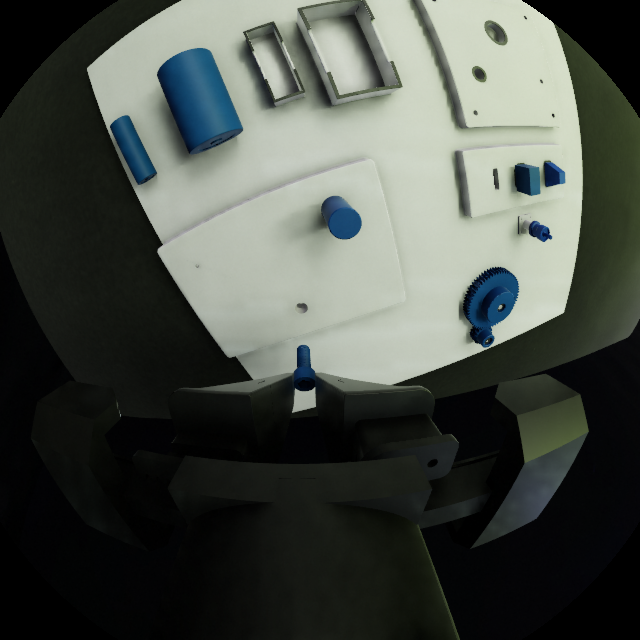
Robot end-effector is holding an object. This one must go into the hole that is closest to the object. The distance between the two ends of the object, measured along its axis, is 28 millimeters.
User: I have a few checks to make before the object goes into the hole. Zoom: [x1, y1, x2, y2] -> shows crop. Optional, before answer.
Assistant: [260, 290, 370, 400]
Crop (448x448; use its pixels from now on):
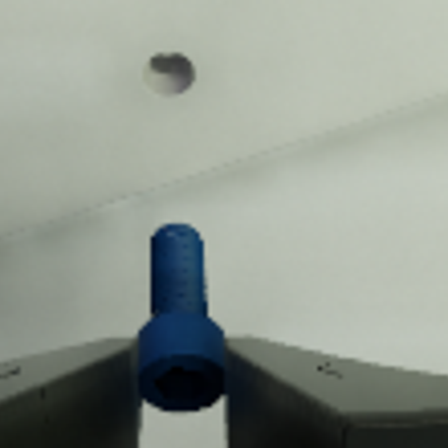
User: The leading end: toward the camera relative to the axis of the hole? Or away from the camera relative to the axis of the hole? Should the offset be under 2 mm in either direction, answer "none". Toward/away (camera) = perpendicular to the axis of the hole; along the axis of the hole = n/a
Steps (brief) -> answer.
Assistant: Leading end at [176, 242], hole at [168, 75]
Gap along the axis ≈ 34.7 mm
Pushed straight in, it lands at [170, 112]
Its miss has a component of 37.4 px away from the camera
Scale that way ≈ 4.71 px/mm
Offset = 37.4 / 4.71 = 7.9 mm
Answer: Away
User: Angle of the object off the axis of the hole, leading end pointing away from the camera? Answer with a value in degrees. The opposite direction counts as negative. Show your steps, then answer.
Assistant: If it were straight, the object would be seen about 42° from end-on
It's seen about 42° from end-on
Its tail end leans 42 - 42 = 0°
Answer: 0
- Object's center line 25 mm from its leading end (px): [181, 366]
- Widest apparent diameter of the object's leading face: 53 px
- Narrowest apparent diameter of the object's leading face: 39 px
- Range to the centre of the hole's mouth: 18.5 cm
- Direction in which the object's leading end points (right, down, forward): [-0.07, -0.59, 0.81]
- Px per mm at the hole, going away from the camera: 4.8
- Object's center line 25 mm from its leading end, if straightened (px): [183, 365]
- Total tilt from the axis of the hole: 1°
